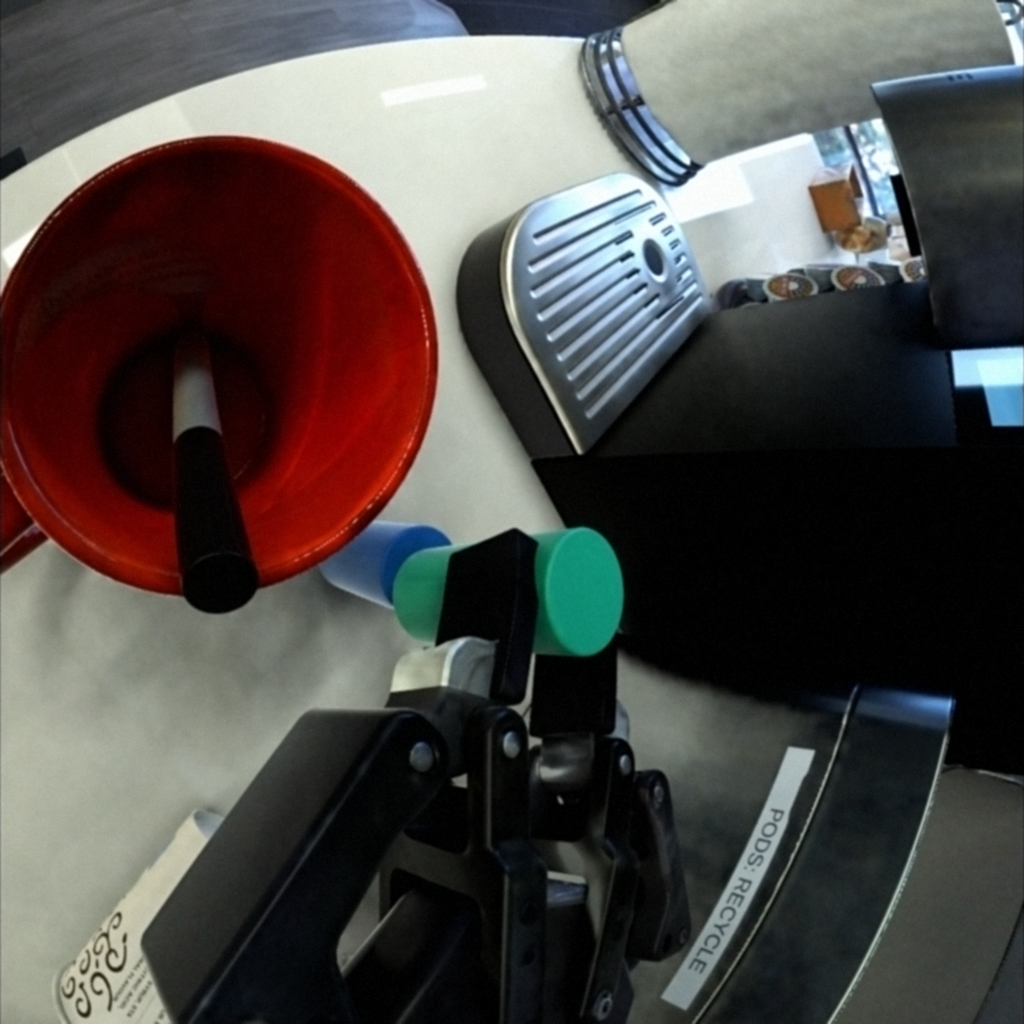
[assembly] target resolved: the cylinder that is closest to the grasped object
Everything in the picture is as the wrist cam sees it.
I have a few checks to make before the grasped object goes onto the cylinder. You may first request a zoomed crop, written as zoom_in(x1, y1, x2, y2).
zoom_in(270, 400, 610, 740)
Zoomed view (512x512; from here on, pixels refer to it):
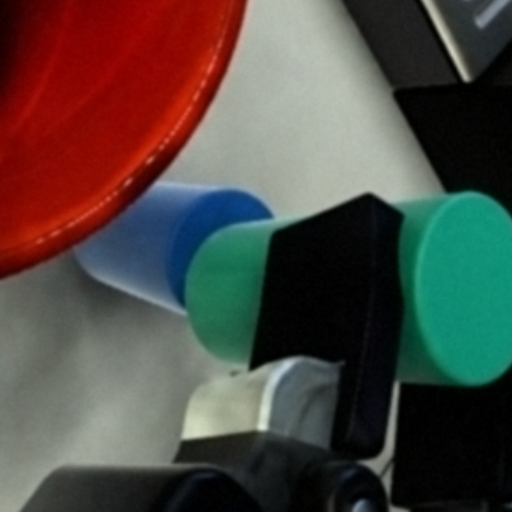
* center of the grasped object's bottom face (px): (244, 295)
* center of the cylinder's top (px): (229, 258)
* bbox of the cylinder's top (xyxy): [168, 189, 285, 324]
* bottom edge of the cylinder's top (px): (211, 325)
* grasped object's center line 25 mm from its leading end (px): (327, 294)
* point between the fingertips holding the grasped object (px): (409, 261)
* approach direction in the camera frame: [-0.66, -0.03, 0.75]
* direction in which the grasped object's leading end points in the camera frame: [-0.71, 0.13, 0.69]
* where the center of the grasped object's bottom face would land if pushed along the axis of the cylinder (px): (220, 288)
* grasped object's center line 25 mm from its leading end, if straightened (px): (320, 317)
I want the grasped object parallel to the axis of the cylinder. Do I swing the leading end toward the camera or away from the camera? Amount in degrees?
away, 1°
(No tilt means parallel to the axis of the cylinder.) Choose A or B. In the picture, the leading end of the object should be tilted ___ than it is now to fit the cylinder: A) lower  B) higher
B
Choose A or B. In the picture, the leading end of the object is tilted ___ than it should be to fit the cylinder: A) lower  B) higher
A
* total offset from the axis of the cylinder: 6.8 mm
